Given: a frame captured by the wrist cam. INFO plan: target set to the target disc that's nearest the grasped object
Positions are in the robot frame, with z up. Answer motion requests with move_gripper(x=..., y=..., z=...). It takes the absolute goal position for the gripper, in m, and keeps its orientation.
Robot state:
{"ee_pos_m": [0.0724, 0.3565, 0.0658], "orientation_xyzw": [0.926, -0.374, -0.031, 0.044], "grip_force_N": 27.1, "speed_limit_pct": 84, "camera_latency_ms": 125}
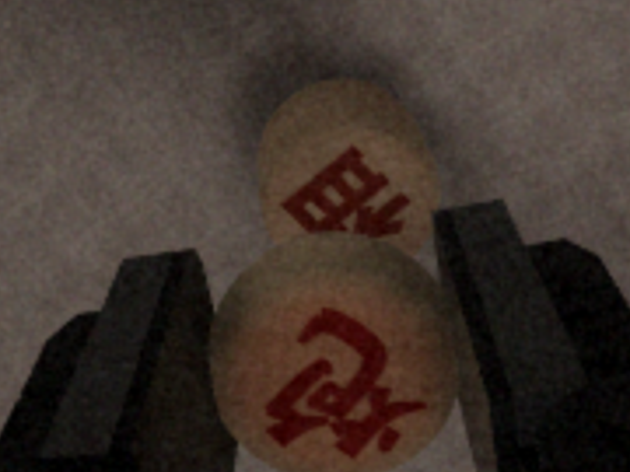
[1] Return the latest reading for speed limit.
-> 84%

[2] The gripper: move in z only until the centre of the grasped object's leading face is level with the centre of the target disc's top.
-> move_gripper(x=0.0724, y=0.3565, z=0.0302)

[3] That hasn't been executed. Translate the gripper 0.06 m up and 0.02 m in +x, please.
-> move_gripper(x=0.0924, y=0.3565, z=0.1258)
